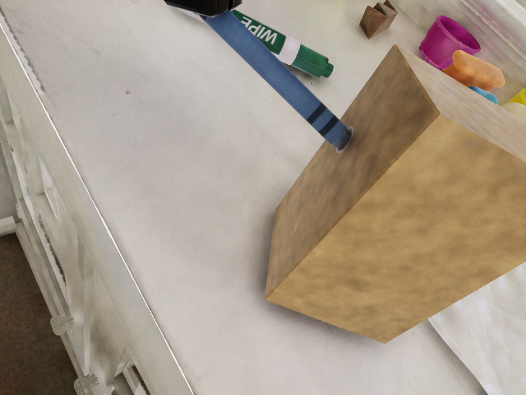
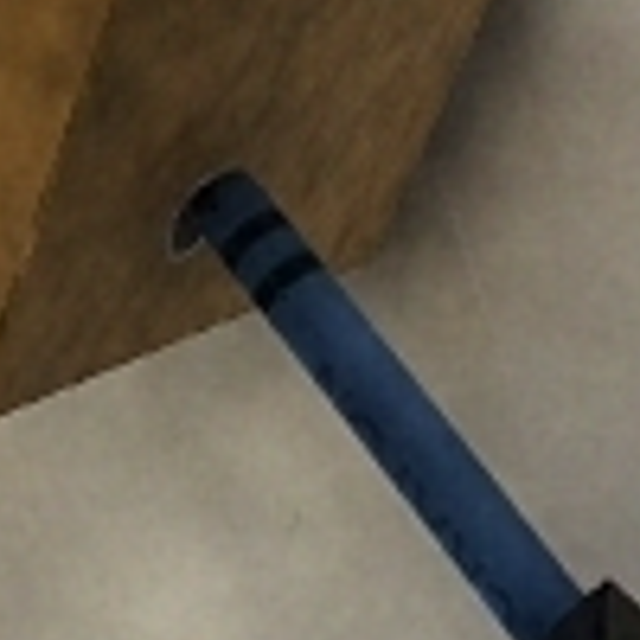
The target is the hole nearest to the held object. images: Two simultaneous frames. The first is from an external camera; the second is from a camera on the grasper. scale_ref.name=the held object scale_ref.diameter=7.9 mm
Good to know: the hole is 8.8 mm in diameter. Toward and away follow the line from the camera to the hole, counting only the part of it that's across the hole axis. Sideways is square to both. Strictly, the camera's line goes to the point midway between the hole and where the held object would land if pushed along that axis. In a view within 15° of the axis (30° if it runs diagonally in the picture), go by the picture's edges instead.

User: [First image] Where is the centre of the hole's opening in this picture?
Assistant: (344, 139)
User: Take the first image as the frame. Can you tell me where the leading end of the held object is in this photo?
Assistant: (343, 140)
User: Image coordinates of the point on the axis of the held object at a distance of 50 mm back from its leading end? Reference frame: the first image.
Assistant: (236, 35)
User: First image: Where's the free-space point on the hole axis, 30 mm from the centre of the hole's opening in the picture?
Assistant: (269, 101)
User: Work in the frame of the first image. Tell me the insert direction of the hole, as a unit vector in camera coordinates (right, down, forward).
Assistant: [0.90, 0.39, 0.21]
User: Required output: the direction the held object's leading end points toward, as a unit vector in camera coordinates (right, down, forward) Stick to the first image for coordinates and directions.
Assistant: [0.73, 0.68, 0.10]
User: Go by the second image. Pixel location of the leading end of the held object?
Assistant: (217, 191)
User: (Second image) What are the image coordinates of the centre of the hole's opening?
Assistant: (197, 216)
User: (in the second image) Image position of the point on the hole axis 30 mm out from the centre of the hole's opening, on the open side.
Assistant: (441, 361)
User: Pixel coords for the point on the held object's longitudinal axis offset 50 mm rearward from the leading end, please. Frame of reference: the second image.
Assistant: (519, 579)
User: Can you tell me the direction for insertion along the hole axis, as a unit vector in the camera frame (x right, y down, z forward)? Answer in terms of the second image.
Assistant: [-0.82, -0.52, 0.23]
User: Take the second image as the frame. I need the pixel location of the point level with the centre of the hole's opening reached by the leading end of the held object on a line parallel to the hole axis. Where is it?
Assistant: (203, 183)
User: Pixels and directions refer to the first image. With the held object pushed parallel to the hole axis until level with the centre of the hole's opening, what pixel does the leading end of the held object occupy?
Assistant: (347, 142)
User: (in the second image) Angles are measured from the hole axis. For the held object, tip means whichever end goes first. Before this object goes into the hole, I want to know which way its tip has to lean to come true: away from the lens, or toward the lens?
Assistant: Toward the lens
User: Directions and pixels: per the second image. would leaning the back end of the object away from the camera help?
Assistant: yes
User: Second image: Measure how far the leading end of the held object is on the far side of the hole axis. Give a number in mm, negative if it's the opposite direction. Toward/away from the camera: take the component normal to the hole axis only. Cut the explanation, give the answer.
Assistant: -2.8
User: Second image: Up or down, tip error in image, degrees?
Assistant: Up 20°
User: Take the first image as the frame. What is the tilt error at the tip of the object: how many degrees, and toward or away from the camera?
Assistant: 11° toward the camera
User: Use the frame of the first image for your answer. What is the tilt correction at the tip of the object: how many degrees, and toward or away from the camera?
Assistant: 11° away from the camera
